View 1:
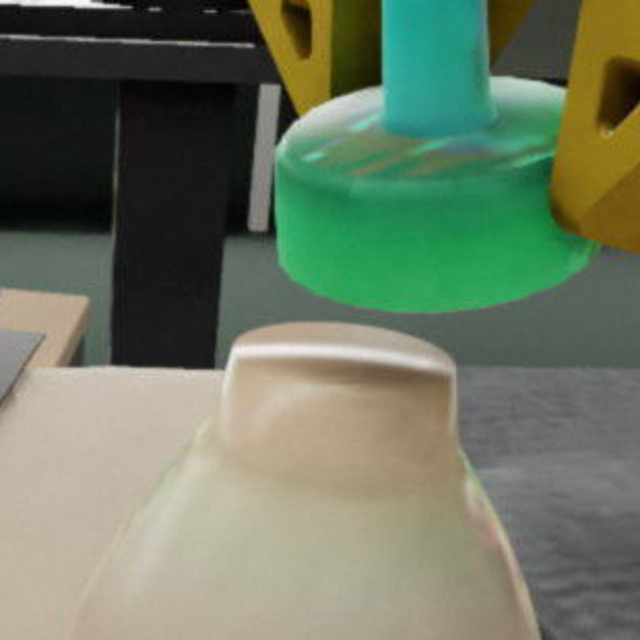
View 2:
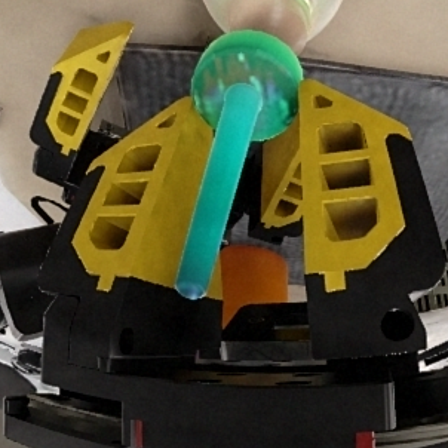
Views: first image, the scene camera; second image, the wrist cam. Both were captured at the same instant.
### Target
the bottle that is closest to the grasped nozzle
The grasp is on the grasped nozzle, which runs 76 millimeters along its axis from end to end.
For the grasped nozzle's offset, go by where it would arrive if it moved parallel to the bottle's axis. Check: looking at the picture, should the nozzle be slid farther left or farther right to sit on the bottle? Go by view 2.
Farther right
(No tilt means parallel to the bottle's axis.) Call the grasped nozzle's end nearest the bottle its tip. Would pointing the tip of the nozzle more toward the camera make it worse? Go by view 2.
No
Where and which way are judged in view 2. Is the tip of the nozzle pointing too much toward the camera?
No
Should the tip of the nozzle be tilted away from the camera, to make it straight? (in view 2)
No
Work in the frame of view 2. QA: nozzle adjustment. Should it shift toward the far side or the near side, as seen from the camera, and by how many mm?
Near side, 6.6 mm
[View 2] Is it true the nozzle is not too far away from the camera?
No
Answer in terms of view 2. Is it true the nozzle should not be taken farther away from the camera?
Yes
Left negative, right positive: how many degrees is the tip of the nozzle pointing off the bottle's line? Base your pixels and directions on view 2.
6°
